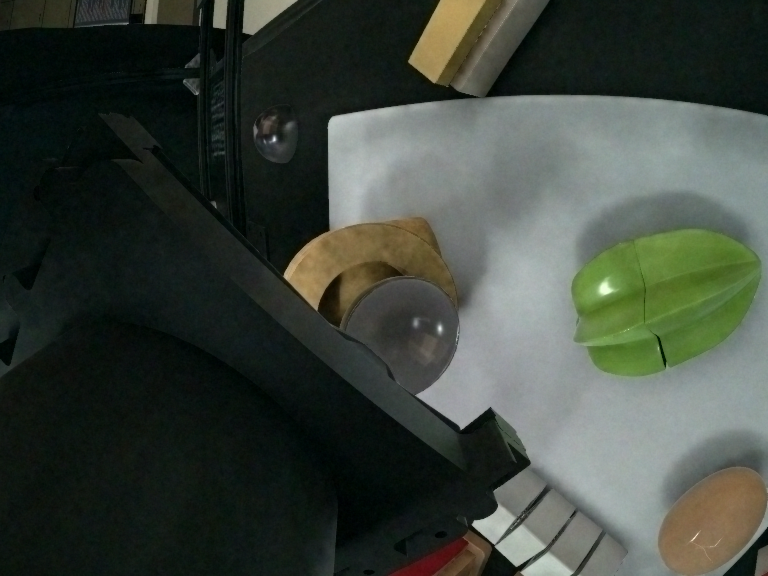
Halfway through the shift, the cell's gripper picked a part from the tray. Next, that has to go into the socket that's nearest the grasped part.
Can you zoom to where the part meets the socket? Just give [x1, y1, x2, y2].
[280, 240, 500, 460]
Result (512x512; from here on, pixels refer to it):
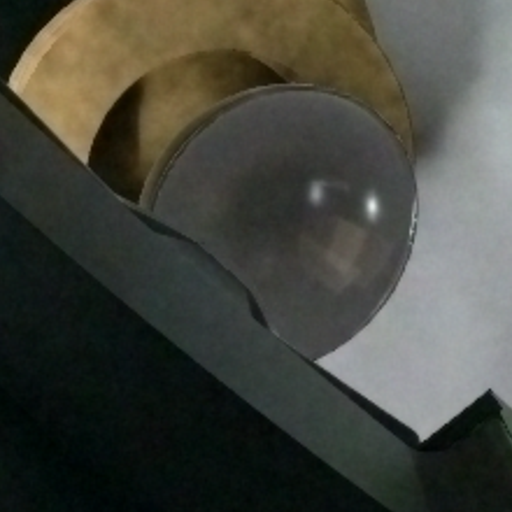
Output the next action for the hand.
Swing the part's tail end 5.0° left and 5.1° up in the image, pivoting on its leading end. Move the part 0.22 cm left and 0.20 cm up in the image. Then push it straight in.
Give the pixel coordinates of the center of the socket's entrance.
[221, 182]
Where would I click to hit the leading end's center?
[232, 192]
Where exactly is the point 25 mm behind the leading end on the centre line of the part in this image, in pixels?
[287, 234]
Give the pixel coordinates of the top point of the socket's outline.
[220, 45]
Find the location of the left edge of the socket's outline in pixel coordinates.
[85, 190]
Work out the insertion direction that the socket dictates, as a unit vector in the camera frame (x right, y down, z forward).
[-0.30, -0.11, 0.95]
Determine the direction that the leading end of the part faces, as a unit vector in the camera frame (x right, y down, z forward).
[-0.38, -0.20, 0.90]
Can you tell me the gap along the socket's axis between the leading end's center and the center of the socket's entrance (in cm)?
0.06 cm
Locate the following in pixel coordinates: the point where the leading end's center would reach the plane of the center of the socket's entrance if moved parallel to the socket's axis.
[231, 192]
